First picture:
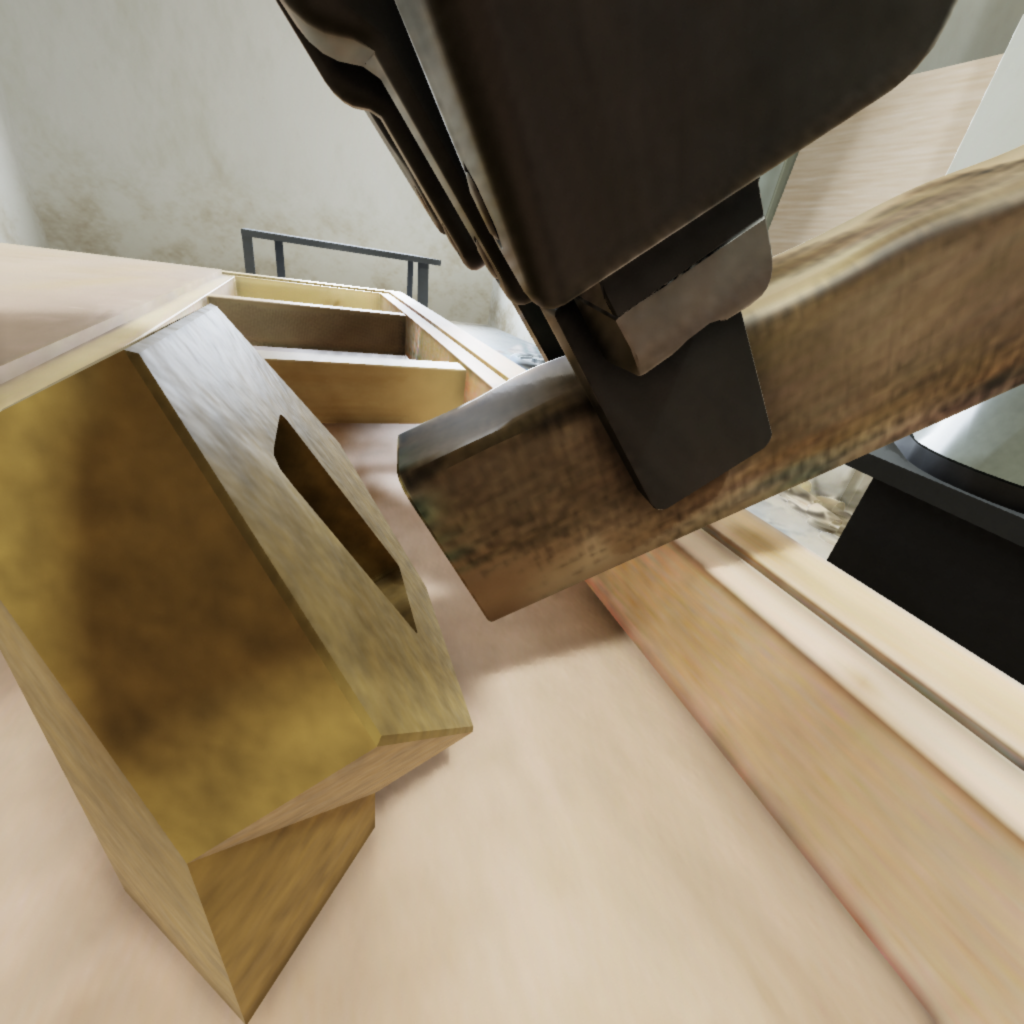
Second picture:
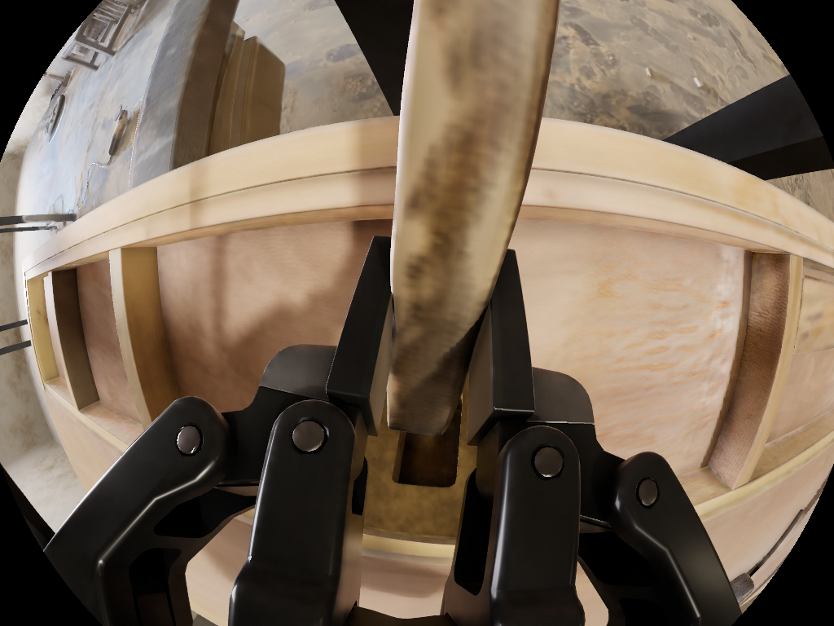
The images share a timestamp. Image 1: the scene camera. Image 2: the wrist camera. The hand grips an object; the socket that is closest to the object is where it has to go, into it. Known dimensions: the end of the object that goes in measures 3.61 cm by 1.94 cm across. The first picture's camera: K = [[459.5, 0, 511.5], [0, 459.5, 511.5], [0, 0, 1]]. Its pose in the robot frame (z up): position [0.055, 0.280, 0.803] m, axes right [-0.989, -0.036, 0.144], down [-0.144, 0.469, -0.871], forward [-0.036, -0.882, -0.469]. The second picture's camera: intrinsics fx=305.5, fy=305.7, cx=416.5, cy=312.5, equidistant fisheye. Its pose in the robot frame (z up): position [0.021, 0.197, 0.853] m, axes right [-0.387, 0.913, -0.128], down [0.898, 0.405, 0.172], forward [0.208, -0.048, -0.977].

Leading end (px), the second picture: [423, 387]
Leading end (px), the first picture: [444, 531]
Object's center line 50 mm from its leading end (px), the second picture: [446, 262]
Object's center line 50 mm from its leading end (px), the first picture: [687, 418]
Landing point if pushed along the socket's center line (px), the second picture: [425, 406]
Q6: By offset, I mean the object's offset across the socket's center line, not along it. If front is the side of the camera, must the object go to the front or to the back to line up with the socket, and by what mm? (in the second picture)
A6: To the front, 12.3 mm.
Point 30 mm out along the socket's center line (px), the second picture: [424, 386]
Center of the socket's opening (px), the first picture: [351, 526]
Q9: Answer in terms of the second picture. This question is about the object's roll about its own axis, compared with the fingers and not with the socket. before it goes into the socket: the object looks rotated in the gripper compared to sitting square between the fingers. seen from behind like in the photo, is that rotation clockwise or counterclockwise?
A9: clockwise
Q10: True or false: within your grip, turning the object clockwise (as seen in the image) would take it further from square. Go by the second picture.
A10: True
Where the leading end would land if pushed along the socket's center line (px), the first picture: [386, 564]
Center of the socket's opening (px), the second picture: [429, 435]
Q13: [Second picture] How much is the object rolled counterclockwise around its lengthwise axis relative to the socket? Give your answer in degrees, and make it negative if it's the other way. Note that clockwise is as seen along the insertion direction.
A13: 0
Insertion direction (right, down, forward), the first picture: [-0.86, 0.50, -0.09]
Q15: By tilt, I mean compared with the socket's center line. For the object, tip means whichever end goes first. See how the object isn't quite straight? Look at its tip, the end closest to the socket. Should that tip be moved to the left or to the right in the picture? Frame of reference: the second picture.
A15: Right
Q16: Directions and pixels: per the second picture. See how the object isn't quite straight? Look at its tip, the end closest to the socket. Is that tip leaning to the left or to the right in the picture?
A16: Left
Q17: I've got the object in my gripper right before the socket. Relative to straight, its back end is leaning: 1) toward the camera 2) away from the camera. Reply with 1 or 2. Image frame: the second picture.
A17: 1
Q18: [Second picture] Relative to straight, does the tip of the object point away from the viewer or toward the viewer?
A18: away
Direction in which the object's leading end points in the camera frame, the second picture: [-0.09, 0.74, 0.67]
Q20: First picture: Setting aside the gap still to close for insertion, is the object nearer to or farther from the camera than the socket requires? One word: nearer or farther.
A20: farther
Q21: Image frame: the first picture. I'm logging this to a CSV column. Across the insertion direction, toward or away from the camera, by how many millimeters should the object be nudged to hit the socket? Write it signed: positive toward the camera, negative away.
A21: 8.5
